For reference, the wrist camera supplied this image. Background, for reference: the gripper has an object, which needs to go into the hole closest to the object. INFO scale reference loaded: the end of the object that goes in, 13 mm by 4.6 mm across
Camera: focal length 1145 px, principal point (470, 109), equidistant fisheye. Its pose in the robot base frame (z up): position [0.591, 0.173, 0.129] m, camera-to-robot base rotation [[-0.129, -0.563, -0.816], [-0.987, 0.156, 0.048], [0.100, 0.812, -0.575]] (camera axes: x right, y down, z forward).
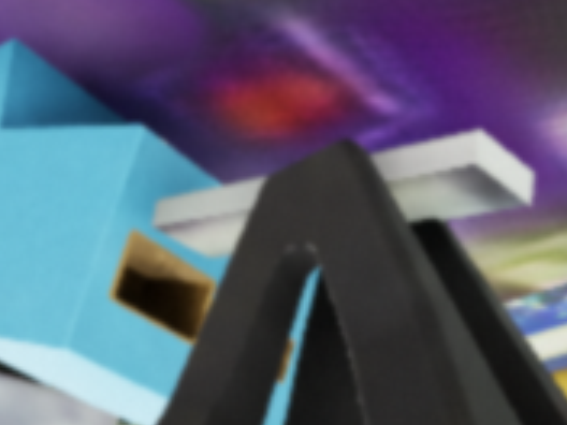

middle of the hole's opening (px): (165, 289)
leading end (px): (185, 229)
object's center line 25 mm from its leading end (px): (314, 205)
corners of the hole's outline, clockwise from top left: (135, 233), (212, 282), (193, 342), (113, 297)
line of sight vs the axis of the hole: 45°
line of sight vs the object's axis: 45°
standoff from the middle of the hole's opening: 3.5 mm
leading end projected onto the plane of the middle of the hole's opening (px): (169, 228)
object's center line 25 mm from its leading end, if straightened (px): (318, 235)

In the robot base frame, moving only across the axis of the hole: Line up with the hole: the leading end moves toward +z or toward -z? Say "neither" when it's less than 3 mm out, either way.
+z

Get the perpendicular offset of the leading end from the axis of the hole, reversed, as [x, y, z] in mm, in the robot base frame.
[-3.9, 1.8, 8.1]

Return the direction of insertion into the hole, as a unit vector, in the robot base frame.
[-0.31, 0.88, -0.35]

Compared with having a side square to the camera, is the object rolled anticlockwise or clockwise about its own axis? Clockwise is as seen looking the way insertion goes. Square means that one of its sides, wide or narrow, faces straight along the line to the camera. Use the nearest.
clockwise

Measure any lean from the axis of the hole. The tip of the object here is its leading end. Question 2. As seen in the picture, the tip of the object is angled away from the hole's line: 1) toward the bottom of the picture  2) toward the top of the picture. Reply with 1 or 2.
1

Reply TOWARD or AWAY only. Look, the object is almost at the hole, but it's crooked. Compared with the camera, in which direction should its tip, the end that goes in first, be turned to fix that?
TOWARD

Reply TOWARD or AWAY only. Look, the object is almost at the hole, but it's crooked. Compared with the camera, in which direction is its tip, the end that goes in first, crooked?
AWAY
